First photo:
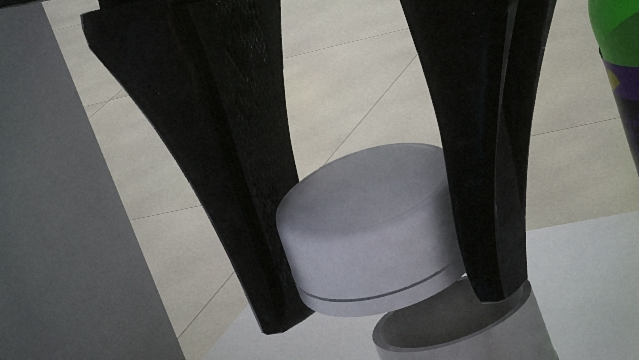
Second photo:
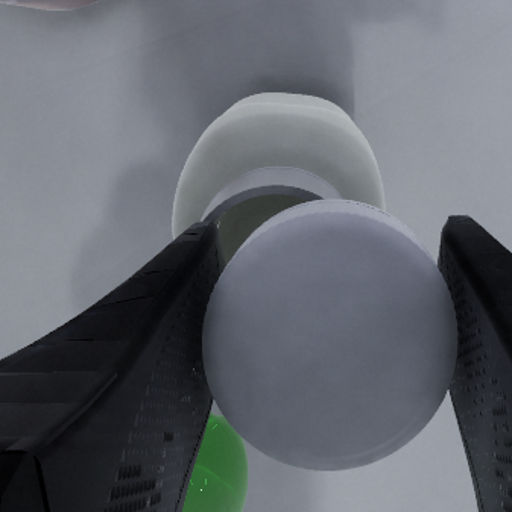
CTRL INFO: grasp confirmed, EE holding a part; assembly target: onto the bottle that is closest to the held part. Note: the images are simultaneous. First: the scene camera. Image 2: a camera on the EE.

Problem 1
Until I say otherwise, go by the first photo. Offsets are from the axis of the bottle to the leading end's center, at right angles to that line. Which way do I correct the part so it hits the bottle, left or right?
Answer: right

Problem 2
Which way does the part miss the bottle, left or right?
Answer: left

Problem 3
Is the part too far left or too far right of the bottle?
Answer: left

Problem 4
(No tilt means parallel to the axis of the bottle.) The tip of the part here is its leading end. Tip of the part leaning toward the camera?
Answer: No

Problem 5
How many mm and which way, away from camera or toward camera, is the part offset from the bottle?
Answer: 6.9 mm away from the camera.
